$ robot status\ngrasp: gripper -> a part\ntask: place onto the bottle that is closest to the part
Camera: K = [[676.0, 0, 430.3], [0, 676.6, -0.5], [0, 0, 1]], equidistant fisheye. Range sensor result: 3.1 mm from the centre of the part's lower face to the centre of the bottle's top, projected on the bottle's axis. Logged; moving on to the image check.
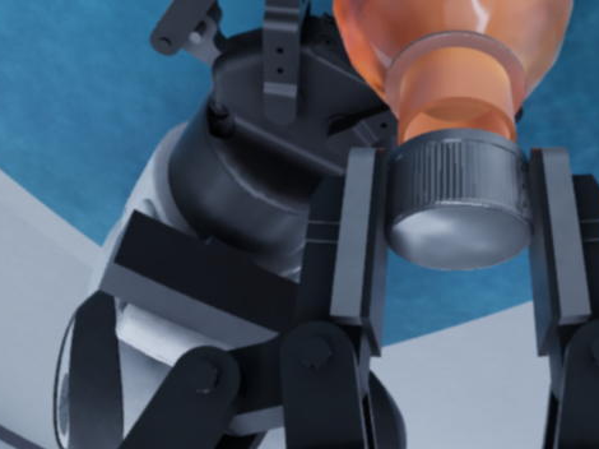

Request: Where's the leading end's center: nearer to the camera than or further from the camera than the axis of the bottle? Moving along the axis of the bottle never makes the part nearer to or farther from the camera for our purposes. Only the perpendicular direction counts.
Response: Further
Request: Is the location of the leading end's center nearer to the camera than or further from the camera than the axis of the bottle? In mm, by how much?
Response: Further, 5.4 mm
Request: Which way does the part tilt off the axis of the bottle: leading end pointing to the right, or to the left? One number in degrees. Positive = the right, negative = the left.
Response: 1
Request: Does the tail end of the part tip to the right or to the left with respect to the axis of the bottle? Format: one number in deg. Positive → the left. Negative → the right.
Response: 1
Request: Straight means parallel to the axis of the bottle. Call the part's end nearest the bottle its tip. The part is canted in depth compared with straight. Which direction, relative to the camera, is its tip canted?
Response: Toward the camera
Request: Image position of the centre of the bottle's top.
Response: (457, 141)
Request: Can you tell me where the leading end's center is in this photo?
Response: (458, 170)
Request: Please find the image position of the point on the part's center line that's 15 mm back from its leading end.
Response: (458, 231)
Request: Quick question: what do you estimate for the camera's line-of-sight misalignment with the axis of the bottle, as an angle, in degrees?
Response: 45°
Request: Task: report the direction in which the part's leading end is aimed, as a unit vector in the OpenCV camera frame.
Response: [0.01, -0.66, 0.75]
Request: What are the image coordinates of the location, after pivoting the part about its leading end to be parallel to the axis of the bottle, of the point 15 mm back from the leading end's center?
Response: (459, 225)
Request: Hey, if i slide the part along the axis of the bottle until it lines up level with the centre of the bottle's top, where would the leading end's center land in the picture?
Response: (457, 159)
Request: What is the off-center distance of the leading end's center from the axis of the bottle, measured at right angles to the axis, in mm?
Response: 5.4 mm
